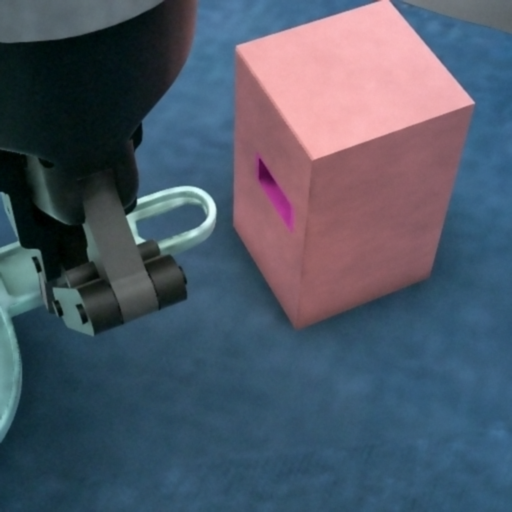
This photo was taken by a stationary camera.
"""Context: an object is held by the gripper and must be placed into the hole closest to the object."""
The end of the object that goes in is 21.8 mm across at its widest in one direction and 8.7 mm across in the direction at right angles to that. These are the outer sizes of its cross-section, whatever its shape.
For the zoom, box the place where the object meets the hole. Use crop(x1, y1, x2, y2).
crop(90, 50, 310, 270)
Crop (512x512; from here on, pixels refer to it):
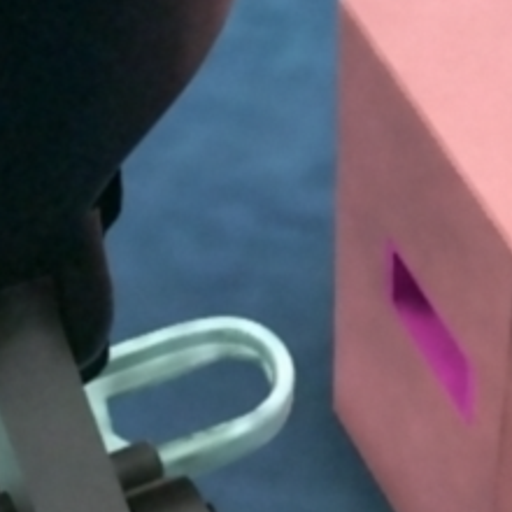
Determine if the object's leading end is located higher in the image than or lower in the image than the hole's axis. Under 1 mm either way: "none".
Higher
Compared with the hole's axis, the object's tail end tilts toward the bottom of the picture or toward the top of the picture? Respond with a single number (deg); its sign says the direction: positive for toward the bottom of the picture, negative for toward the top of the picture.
1
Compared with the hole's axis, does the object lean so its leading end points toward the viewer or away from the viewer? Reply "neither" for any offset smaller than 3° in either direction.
neither
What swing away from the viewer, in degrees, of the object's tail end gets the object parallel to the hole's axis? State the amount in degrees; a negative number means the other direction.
-1
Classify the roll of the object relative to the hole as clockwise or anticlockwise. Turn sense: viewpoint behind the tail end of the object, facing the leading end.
Clockwise
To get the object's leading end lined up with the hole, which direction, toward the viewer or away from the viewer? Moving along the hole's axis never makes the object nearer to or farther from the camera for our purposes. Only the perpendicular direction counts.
Toward
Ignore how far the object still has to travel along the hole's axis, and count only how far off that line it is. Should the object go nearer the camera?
Yes
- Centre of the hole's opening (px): (429, 331)
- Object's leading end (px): (287, 362)
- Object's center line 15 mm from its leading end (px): (196, 396)
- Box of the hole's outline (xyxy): [391, 248, 468, 415]
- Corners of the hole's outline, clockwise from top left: (393, 248), (468, 364), (464, 415), (391, 301)
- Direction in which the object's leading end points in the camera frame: [0.89, -0.36, 0.27]
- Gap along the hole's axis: 21.0 mm
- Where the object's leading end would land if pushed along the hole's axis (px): (412, 318)
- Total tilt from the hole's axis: 1°
